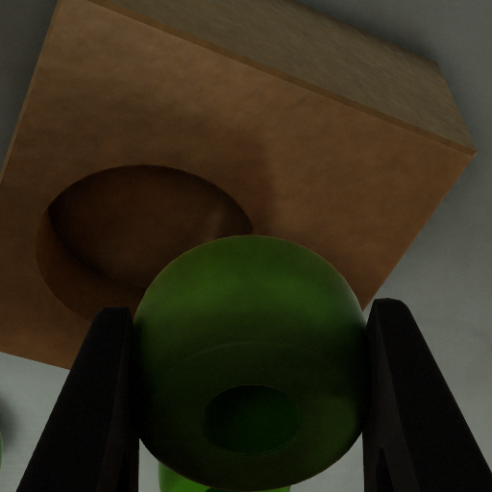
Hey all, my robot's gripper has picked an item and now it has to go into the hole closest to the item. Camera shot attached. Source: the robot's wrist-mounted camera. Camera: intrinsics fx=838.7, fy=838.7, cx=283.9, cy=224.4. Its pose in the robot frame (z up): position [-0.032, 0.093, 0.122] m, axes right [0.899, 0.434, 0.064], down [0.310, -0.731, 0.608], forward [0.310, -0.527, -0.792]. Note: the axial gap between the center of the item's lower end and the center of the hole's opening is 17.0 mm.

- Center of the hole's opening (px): (148, 256)
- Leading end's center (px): (248, 313)
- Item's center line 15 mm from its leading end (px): (250, 398)
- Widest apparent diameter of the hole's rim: 223 px
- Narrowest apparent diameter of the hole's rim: 170 px
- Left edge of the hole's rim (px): (35, 254)
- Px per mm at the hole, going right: 7.0
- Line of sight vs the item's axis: 39°
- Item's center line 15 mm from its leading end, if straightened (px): (252, 405)
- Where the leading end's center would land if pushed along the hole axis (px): (245, 230)
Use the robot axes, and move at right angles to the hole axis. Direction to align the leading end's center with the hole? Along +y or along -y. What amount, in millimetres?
-y, 10 mm
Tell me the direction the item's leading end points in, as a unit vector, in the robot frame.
[0.04, -0.06, -1.00]
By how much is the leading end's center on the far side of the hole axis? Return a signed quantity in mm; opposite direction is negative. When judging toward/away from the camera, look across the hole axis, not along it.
-5
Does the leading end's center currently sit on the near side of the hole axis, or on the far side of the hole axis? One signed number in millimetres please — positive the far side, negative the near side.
-5
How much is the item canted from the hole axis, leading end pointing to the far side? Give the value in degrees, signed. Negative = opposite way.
4
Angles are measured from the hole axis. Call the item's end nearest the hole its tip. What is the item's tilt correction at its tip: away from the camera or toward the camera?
The tip needs 4° toward the camera.
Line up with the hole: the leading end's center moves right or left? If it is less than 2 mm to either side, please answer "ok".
Left
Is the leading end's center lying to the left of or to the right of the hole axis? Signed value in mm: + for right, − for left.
14
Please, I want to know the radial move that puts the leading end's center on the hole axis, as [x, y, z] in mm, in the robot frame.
[-10.9, -9.8, 0.0]
